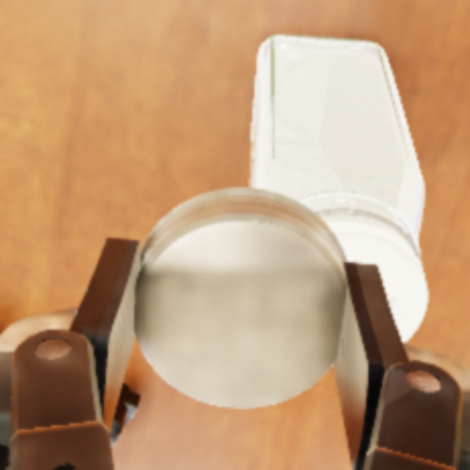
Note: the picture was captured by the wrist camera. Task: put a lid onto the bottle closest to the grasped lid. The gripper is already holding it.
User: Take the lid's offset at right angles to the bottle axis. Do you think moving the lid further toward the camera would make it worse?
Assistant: Yes

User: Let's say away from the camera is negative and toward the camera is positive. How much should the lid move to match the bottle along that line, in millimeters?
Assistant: -15.6 mm

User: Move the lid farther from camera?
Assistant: Yes

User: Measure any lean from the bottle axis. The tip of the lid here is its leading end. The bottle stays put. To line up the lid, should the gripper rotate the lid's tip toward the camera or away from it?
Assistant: Rotate the tip 12° toward the camera.

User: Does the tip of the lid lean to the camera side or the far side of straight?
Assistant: It leans to the far side, by 12°.

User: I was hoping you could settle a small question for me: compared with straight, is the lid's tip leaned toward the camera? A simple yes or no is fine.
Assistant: No

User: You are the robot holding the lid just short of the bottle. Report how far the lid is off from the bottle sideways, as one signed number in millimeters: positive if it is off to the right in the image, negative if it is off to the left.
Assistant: -21.2 mm

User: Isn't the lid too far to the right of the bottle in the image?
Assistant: No

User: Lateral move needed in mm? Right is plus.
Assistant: 21.2 mm
